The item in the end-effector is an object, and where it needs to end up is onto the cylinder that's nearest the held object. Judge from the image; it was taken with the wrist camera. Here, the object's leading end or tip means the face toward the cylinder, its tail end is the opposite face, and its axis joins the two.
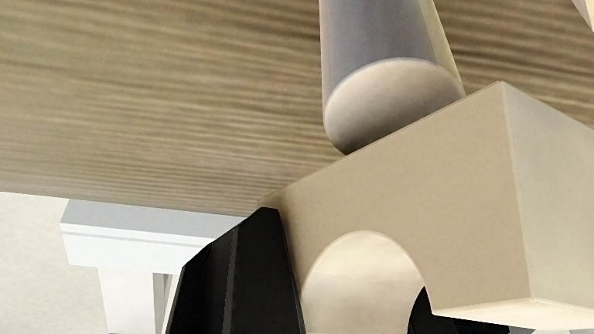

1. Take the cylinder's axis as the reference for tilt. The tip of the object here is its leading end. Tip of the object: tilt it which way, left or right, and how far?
6° to the left

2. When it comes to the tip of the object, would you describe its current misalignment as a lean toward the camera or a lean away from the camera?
Toward

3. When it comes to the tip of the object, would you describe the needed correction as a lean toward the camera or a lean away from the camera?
Away

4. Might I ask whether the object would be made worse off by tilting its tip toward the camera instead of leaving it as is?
Yes

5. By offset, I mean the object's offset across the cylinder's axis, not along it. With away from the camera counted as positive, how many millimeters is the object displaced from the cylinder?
0.6 mm
